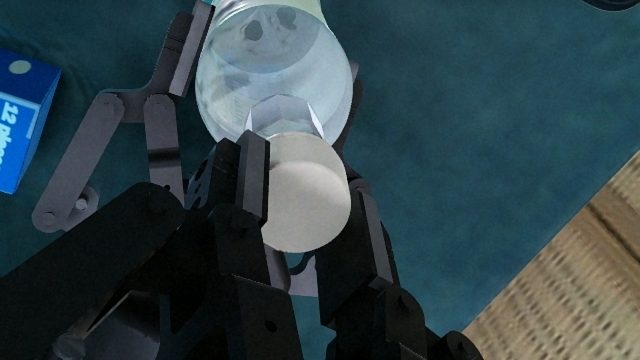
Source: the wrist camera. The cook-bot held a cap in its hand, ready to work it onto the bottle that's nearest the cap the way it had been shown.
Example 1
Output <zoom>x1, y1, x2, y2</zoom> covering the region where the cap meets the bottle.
<zoom>200, 60, 380, 240</zoom>
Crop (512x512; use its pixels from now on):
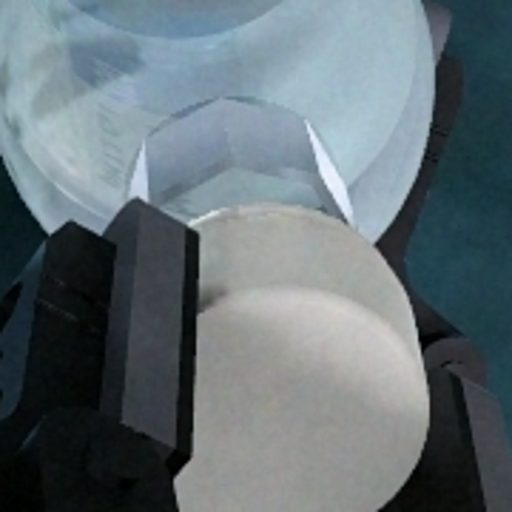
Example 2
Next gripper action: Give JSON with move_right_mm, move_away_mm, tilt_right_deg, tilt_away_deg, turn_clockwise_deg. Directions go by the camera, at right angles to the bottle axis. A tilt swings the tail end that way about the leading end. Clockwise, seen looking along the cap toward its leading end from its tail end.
{"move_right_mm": -0.5, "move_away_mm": -3.2, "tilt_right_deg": 1, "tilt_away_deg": 1, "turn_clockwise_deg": 0}
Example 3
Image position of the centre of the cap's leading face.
[262, 329]
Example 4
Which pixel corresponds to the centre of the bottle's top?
[245, 262]
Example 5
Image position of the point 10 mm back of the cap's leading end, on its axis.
[270, 379]
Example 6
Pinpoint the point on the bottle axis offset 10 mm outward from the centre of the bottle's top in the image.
[253, 308]
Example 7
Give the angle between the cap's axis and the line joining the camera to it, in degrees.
30.3
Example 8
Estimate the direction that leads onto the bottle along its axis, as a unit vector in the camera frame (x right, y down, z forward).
[-0.13, -0.51, 0.85]
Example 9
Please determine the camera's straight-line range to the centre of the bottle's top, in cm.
19.8 cm
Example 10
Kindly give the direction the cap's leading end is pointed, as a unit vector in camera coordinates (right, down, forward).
[-0.11, -0.50, 0.86]
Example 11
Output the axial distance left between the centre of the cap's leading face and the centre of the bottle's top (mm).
9.3
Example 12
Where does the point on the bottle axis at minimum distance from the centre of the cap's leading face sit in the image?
[252, 304]
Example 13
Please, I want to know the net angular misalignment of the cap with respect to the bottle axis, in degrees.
1.3
